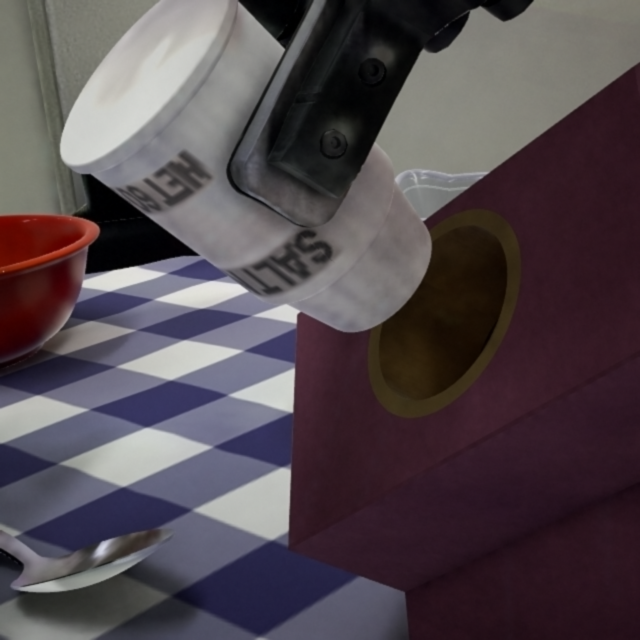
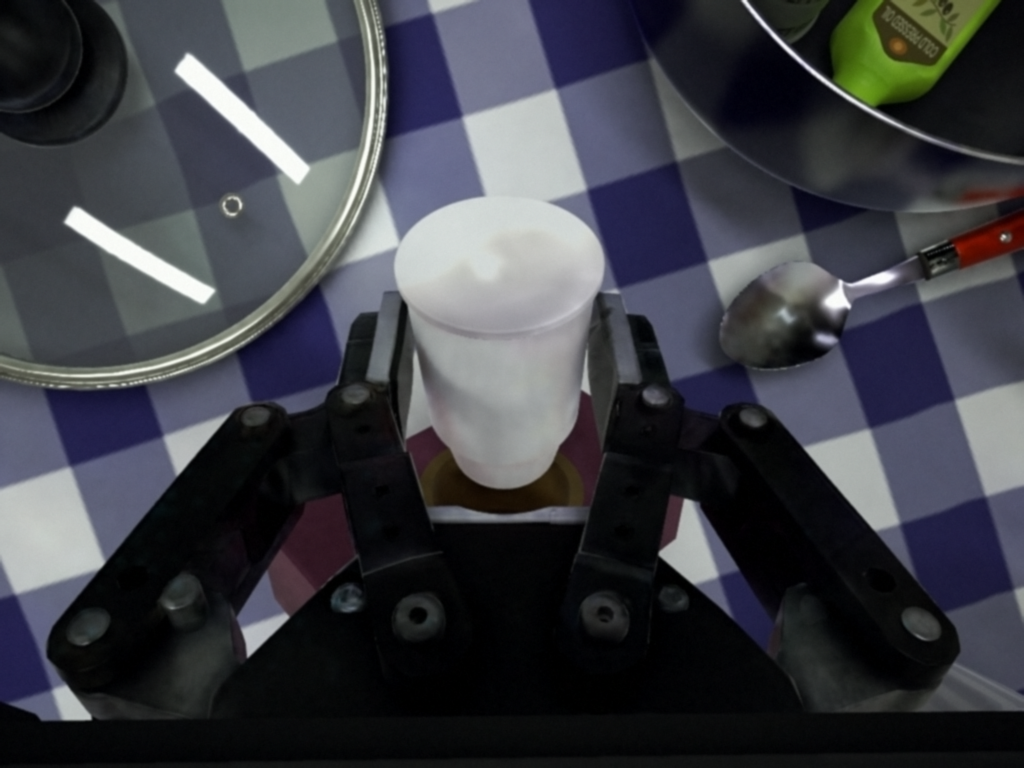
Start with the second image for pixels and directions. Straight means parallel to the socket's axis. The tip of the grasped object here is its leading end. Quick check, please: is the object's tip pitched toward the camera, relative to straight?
No
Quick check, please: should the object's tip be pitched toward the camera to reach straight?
Yes
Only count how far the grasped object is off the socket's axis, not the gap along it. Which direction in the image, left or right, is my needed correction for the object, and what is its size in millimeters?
Left, 1 mm
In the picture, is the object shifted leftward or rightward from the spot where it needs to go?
It's shifted rightward.
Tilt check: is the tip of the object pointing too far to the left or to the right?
right
